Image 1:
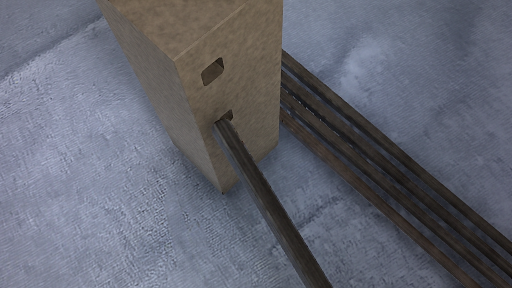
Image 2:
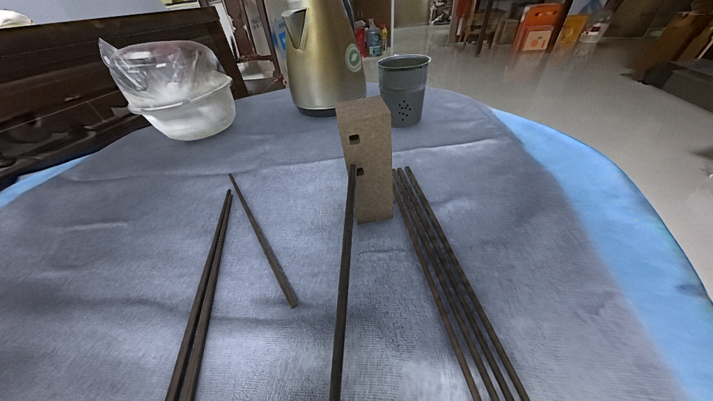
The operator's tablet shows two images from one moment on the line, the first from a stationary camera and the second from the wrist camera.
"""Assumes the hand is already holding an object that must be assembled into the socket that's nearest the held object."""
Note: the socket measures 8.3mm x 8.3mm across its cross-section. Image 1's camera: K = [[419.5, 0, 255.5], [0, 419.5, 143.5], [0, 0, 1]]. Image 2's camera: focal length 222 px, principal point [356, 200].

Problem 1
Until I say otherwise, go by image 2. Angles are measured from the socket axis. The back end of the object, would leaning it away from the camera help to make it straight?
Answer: No
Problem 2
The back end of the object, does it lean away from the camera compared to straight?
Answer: Yes
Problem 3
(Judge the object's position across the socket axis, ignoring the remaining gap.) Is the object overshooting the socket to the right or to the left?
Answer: left
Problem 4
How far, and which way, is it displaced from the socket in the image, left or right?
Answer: 3.8 mm left
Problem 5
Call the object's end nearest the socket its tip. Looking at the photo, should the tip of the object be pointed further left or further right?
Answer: It should be pointed further left.
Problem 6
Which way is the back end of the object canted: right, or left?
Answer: It's canted left.
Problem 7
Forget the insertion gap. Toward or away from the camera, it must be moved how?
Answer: Away from the camera
